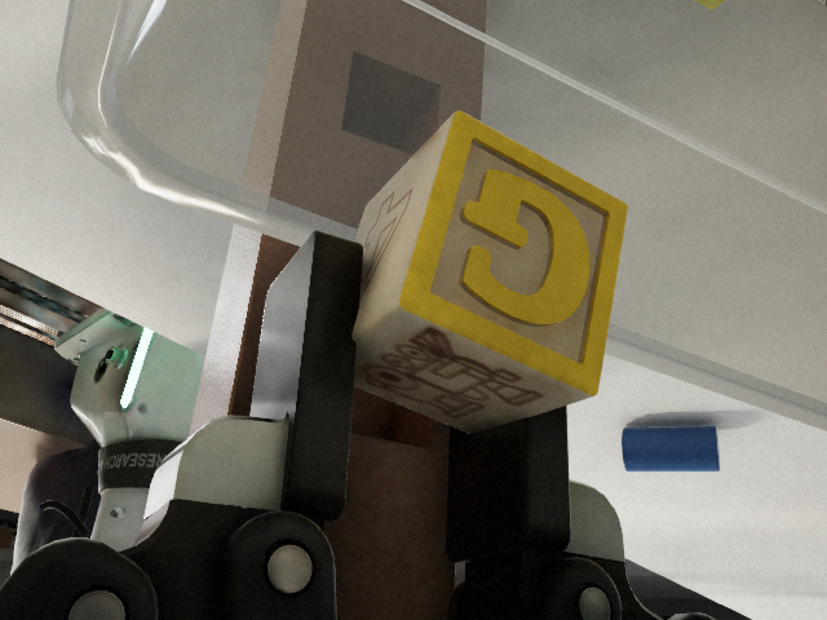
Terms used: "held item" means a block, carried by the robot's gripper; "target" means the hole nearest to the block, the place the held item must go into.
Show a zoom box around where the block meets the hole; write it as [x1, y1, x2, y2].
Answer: [220, 130, 620, 530]
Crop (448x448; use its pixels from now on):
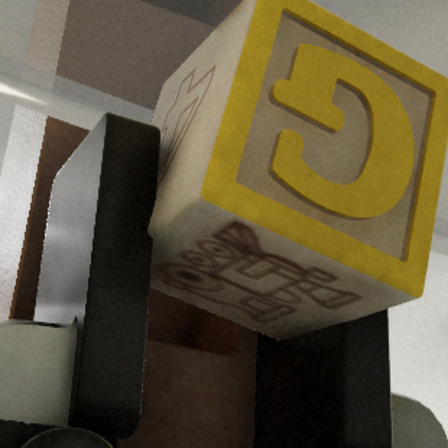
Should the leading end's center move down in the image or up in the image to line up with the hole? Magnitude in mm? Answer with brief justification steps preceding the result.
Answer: Leading end at (222, 211), hole at (161, 248)
Gap along the axis ≈ 20.0 mm
Pushed straight in, it lands at (169, 255)
Its miss has a component of 6.2 px down in the image
Scale that way ≈ 5.91 px/mm
Offset = 6.2 / 5.91 = 1.0 mm
So: up, 1.0 mm
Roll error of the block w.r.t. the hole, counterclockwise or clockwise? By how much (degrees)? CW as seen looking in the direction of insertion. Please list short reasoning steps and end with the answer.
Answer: Across its leading end, its midline runs from (133, 170) to (306, 250)
Matched to the hole, that would run from (129, 184) to (308, 236)
So it's rolled about 9° clockwise
So: clockwise, 9°
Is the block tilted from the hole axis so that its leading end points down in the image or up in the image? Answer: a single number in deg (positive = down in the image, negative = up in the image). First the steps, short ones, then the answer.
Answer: Leading end at (222, 211)
30 mm back along its center line: (342, 135)
If it were straight, that would be at (336, 117)
The difference has a component of 16.7 px down in the image
At about 7.9 px/mm, that's 16.7 / 7.9 = 2.1 mm
Its back end leans asin(2.1 / 30) = 4° that way, so its leading end points up in the image
So: -4
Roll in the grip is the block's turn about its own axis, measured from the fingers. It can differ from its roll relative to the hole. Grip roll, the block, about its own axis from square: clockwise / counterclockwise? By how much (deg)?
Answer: clockwise, 11°
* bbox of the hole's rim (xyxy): [58, 140, 249, 358]
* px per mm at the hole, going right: 5.9
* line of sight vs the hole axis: 29°
